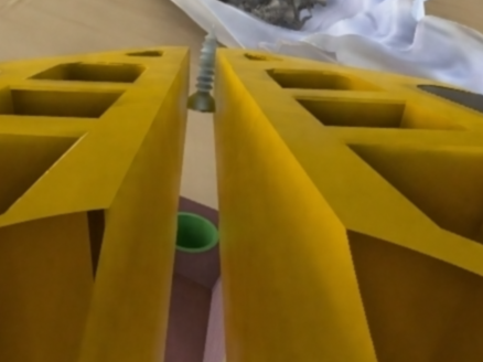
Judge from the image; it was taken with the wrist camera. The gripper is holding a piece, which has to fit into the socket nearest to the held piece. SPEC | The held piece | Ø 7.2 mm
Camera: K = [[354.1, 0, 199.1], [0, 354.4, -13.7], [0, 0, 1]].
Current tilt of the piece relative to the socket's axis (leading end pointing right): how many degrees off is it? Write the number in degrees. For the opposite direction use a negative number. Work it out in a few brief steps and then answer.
Leading end at x=200, y=110
10 mm back along its center line: x=208, y=58
If it were straight, that would be at x=208, y=57
The difference has a component of 0.3 px right
At about 5.15 px/mm, that's 0.3 / 5.15 = 0.1 mm
Its rear end leans asin(0.1 / 10) = 1° that way, so its leading end points left
Answer: -1
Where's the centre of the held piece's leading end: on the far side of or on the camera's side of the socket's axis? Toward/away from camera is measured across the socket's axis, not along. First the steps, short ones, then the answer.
Leading end at x=200, y=110, socket at x=187, y=230
Gap along the axis ≈ 24.9 mm
Pushed straight in, it lands at x=181, y=245
Its miss has a component of 16.0 px towards the camera
Scale that way ≈ 3.23 px/mm
Offset = 16.0 / 3.23 = 5.0 mm
Answer: camera's side
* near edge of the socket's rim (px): x=184, y=248
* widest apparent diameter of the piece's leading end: 37 px
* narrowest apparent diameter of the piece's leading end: 10 px
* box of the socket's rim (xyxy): [160, 214, 214, 248]
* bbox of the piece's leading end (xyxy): [182, 104, 219, 116]
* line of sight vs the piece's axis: 75 degrees
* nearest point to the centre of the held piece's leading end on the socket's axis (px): x=205, y=104
